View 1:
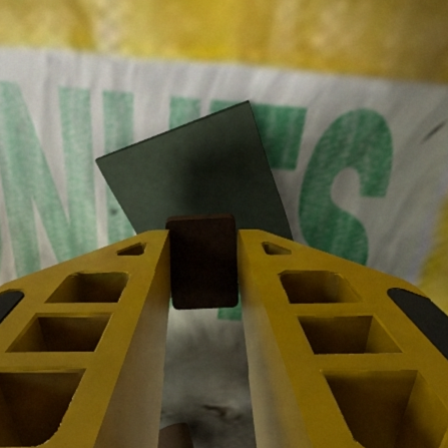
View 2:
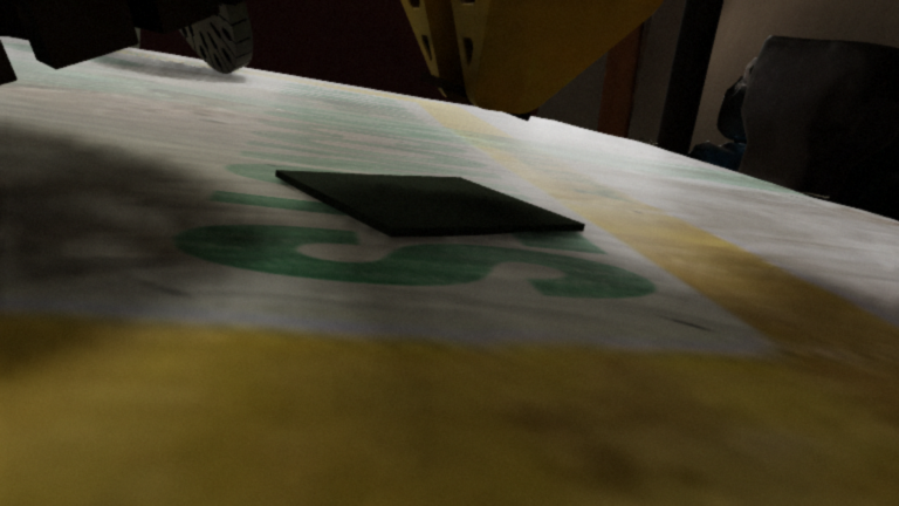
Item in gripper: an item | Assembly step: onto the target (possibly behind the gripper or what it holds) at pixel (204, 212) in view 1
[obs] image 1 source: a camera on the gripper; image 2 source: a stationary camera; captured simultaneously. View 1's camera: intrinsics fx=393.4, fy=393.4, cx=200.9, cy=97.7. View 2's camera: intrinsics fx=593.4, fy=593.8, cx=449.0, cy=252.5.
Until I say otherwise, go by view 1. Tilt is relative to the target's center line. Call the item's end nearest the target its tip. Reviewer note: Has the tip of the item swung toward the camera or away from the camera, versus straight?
The tip has swung 10° away from the camera.
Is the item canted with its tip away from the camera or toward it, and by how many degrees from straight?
Tip away from the camera, 10°
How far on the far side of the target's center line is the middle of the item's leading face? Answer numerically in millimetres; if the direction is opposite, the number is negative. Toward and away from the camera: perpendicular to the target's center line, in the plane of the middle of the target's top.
-5.8
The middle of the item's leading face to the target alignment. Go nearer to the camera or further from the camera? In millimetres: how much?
Further, 5.8 mm
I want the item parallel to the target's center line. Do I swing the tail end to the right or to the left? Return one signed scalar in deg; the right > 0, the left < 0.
-1
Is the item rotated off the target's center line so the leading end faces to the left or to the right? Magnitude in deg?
Left, 1°
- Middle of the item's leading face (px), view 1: (202, 260)
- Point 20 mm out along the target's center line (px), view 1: (203, 265)
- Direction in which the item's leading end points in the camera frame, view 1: [0.00, -0.22, 0.97]
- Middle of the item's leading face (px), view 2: (473, 100)
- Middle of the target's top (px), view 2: (432, 197)
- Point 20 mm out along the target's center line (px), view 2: (446, 114)
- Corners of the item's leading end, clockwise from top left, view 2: (417, 79), (501, 111), (530, 122), (439, 87)
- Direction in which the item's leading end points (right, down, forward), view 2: [-0.35, 0.90, 0.25]
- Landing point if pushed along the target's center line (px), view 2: (454, 199)
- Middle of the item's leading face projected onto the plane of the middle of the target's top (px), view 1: (204, 196)
